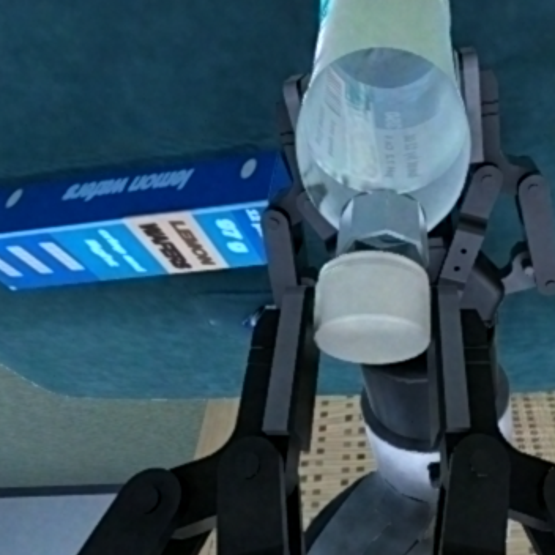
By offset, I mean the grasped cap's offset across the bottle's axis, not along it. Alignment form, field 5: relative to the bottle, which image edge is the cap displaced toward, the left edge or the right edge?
Left edge
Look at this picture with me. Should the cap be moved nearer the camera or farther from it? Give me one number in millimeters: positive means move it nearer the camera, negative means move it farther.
+4 mm
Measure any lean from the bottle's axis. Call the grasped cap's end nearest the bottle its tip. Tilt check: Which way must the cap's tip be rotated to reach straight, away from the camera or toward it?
The tip must be rotated 7° away from the camera.
